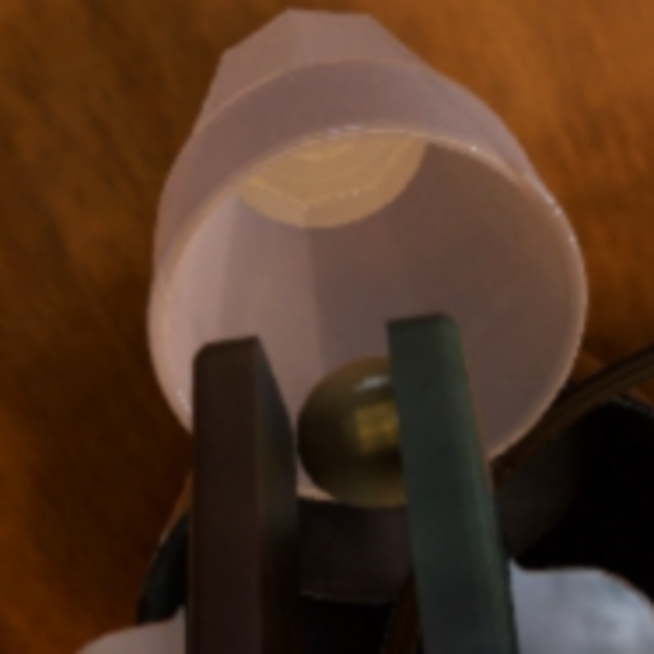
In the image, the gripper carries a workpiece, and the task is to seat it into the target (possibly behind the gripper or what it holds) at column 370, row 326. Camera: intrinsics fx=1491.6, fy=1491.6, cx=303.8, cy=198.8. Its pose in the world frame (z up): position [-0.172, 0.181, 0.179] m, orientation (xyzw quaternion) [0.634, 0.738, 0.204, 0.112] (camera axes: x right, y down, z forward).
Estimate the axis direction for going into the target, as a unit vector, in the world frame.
[0.00, 0.00, -1.00]
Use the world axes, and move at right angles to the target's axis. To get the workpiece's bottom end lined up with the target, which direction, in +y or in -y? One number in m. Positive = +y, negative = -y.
0.0020
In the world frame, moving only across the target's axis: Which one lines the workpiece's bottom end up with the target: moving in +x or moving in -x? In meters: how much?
-x, 0.0004 m
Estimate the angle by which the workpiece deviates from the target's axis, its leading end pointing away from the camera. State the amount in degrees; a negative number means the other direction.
-3
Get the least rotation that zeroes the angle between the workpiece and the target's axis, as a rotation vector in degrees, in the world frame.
[2, -2, 0]
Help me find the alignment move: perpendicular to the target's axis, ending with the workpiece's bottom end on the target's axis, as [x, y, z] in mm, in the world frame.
[-0.4, 2.0, 0.0]
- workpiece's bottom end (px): (373, 412)
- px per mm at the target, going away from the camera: 7.4
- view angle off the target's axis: 32°
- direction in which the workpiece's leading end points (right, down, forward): [-0.12, -0.48, 0.87]
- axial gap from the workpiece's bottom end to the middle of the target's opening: 0.0170 m
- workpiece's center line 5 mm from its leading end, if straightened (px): (379, 440)
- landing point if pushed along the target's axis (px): (353, 328)
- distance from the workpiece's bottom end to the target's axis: 0.0020 m
